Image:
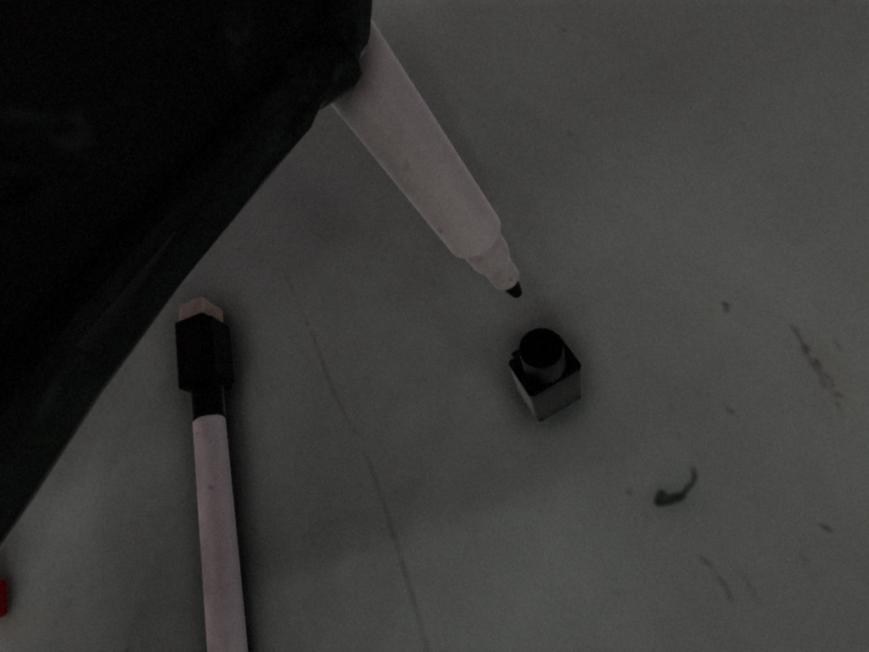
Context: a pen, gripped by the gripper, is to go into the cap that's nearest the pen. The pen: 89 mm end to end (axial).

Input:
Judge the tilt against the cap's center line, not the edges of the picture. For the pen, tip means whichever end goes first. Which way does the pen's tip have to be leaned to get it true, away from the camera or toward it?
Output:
Away
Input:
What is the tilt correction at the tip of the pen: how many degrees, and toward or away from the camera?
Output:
9° away from the camera
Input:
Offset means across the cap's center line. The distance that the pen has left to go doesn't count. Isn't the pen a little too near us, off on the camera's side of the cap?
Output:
No
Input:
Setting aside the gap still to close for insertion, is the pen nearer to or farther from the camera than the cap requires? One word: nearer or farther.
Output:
farther
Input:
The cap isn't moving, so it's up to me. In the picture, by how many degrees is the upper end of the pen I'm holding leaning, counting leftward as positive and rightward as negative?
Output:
14°
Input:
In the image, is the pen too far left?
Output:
Yes
